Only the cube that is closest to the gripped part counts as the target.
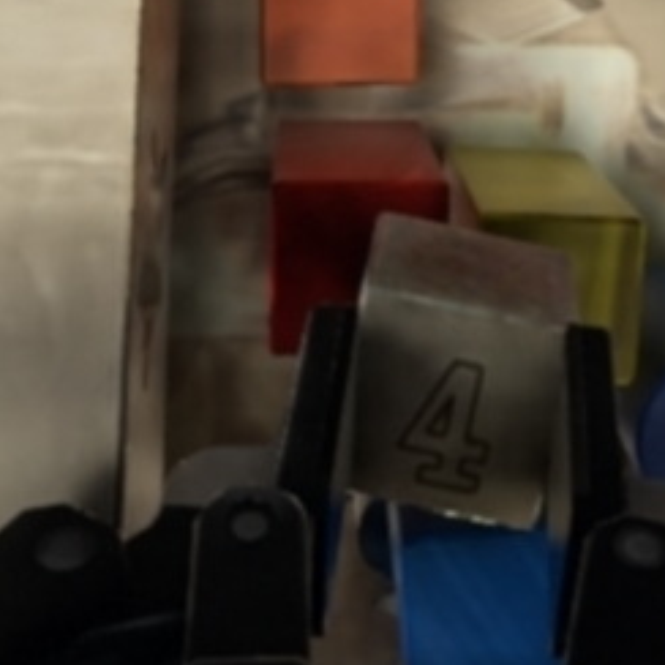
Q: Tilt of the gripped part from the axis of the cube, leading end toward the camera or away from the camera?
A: Toward

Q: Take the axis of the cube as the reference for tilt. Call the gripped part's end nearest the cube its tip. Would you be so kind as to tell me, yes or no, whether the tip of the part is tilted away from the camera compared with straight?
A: No

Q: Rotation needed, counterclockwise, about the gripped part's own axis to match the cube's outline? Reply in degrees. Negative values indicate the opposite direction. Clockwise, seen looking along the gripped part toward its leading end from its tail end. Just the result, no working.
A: 11

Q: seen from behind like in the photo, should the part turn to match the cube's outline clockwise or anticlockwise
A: anticlockwise

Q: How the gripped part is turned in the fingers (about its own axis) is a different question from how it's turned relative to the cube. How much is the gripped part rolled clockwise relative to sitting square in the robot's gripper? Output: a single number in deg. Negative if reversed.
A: 8

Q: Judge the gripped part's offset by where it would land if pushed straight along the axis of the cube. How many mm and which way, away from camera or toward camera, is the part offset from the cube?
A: 6 mm away from the camera.
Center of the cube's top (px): (359, 269)
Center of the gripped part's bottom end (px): (454, 320)
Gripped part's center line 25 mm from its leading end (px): (451, 401)
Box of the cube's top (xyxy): [267, 180, 451, 358]
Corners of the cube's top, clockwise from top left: (270, 180), (451, 180), (446, 356), (267, 358)
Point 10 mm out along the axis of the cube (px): (362, 287)
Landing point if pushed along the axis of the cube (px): (442, 282)
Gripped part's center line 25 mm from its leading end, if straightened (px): (473, 379)
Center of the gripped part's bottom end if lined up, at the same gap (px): (365, 306)
